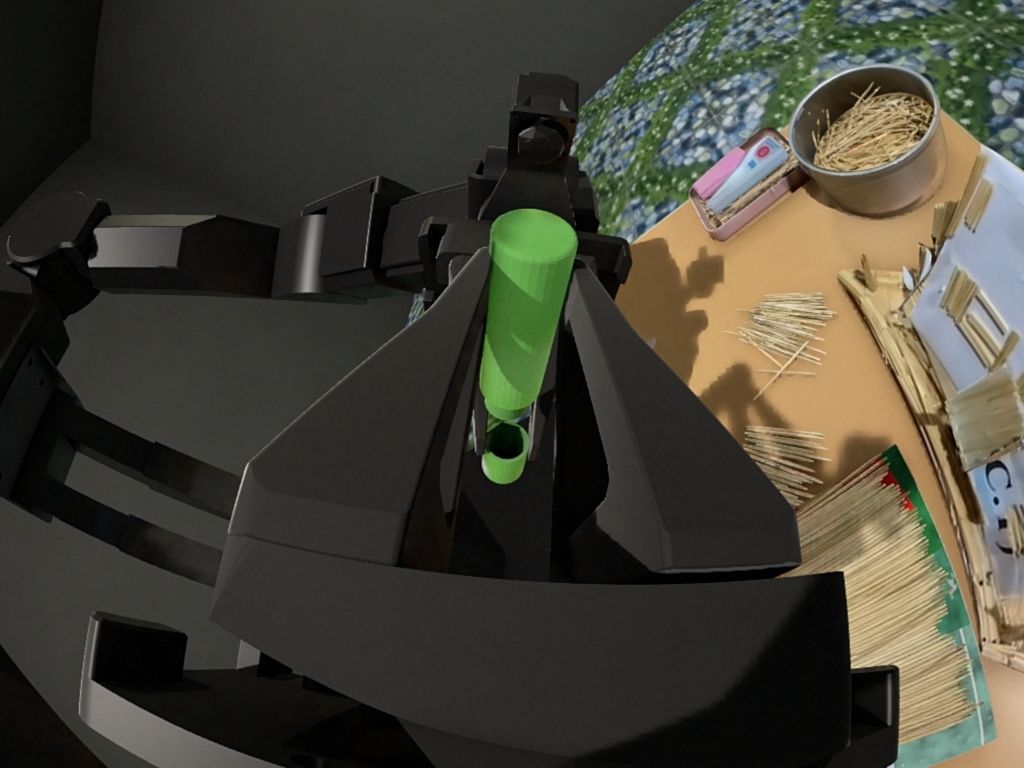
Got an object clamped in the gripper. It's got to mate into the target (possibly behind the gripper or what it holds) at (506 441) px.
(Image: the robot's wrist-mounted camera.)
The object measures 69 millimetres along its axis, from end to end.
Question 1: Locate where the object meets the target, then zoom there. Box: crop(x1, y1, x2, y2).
crop(340, 310, 640, 610)
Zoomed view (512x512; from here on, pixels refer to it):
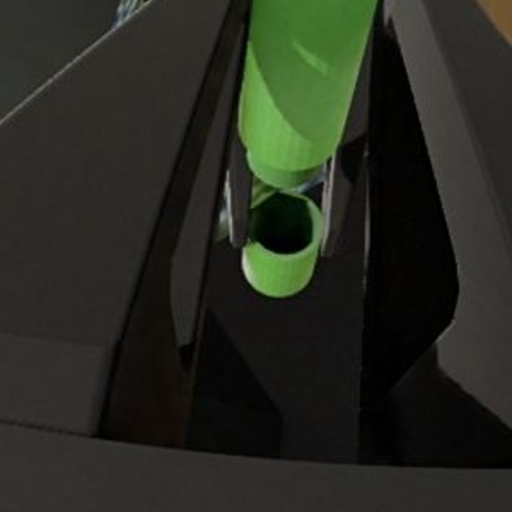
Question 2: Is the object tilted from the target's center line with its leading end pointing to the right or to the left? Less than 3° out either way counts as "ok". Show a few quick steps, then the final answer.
Leading end at (285, 155)
30 mm back along its center line: (301, 57)
If it were straight, that would be at (299, 57)
The difference has a component of 1.9 px to the right
At about 6.19 px/mm, that's 1.9 / 6.19 = 0.3 mm
Its tail end leans asin(0.3 / 30) = 1° that way, so its leading end points to the left
Final answer: ok
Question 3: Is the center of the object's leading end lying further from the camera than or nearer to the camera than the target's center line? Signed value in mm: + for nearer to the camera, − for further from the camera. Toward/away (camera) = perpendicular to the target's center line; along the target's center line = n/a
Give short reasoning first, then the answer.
Leading end at (285, 155), target at (284, 224)
Gap along the axis ≈ 39.6 mm
Pushed straight in, it lands at (272, 242)
Its miss has a component of 19.7 px nearer to the camera
Scale that way ≈ 3.73 px/mm
Offset = 19.7 / 3.73 = 5.3 mm
Final answer: +5.3
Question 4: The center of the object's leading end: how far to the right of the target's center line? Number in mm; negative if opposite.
-2.1
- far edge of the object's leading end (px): (290, 124)
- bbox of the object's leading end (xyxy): [247, 124, 322, 188]
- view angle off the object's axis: 32°
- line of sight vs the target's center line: 27°
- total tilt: 1°
